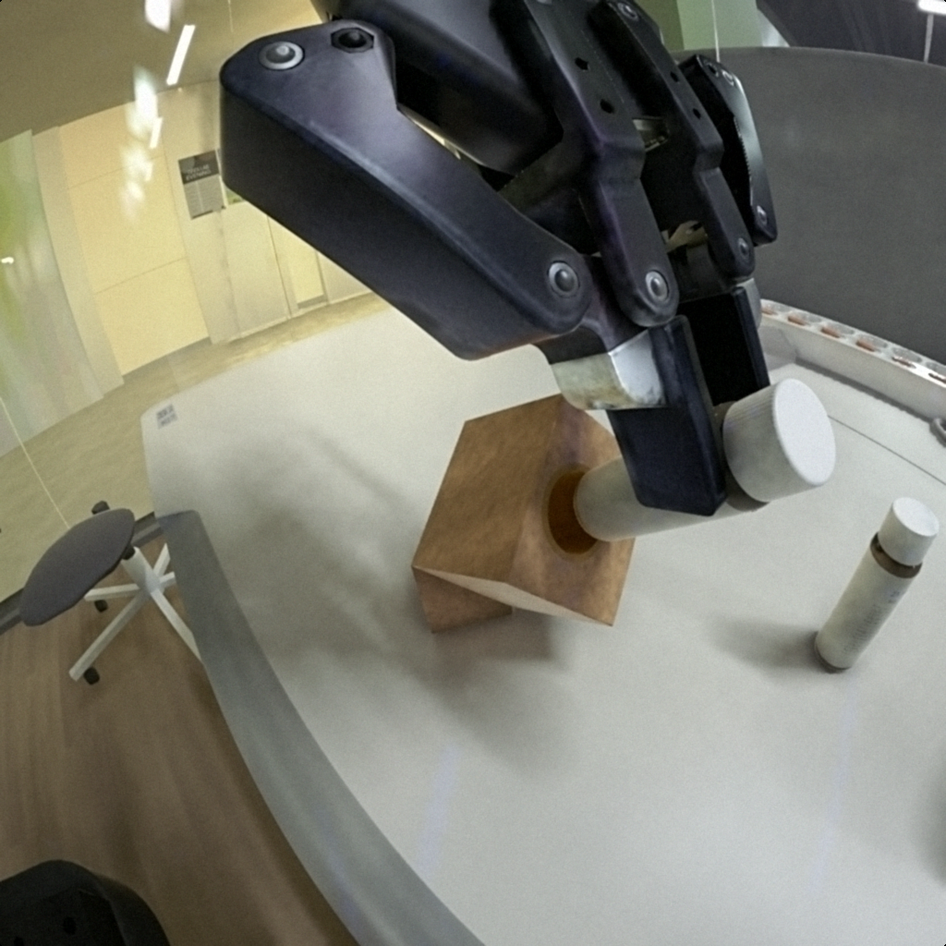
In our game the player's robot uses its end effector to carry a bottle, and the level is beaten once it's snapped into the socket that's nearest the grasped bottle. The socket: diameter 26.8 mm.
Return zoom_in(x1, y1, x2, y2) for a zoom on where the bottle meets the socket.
zoom_in(430, 260, 910, 740)
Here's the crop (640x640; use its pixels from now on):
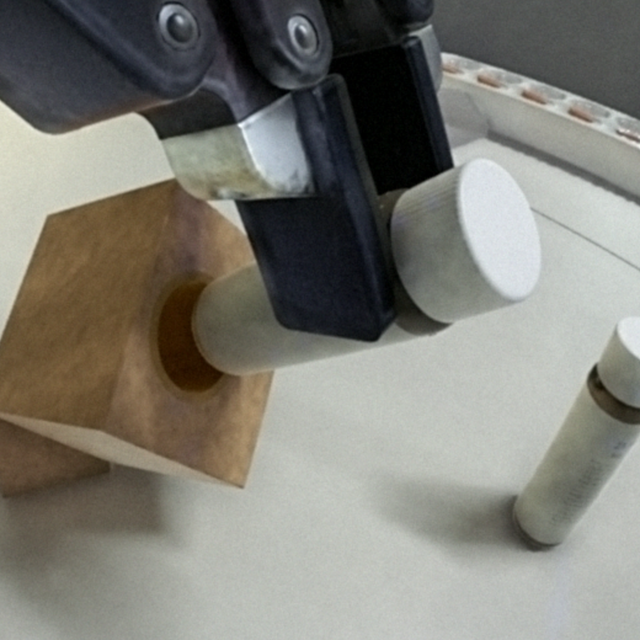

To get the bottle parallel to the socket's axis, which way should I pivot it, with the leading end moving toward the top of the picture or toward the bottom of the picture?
Up

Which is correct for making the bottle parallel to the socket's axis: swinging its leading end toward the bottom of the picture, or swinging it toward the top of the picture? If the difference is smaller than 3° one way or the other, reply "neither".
Up

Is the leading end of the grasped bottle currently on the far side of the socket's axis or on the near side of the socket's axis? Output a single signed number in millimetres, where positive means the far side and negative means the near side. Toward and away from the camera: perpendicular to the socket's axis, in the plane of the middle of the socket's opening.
5.9

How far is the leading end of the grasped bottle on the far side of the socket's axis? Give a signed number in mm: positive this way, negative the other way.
5.9

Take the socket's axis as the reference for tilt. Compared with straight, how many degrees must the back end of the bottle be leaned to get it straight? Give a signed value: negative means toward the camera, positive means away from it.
+20°
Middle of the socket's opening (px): [197, 337]
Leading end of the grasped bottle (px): [232, 326]
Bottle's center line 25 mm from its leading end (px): [294, 305]
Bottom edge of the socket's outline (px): [198, 393]
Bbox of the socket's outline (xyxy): [157, 281, 232, 393]
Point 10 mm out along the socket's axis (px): [229, 336]
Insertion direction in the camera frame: [-0.57, 0.08, 0.81]
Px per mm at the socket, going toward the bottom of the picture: 4.2
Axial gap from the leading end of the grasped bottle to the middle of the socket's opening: 6.2 mm
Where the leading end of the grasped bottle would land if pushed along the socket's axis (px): [213, 327]
